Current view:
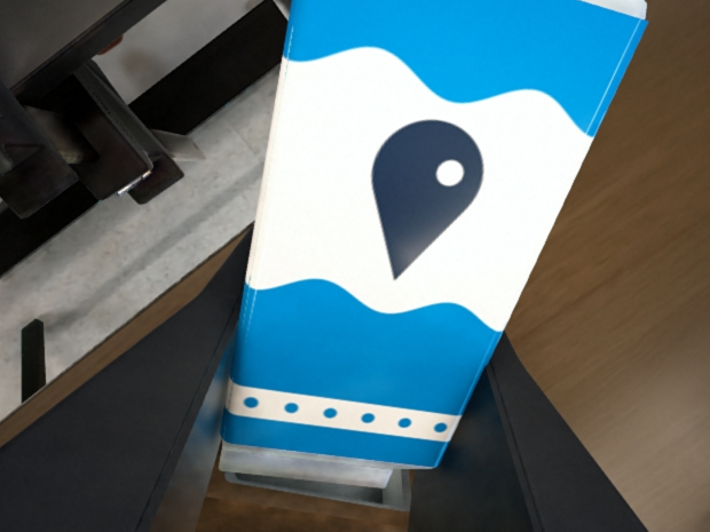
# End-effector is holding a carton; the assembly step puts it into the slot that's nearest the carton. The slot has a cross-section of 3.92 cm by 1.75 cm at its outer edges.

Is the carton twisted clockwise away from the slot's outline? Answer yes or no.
No
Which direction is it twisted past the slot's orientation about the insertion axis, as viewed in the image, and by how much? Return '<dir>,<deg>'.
counterclockwise,4
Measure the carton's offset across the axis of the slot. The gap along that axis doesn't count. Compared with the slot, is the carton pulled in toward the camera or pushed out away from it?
Pulled in
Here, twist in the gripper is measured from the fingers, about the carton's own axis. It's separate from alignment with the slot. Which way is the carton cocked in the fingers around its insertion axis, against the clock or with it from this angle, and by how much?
Against the clock, 5°
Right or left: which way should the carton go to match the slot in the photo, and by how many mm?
Right, 3.1 mm
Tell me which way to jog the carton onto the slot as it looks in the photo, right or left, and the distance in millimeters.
Right, 3.1 millimeters
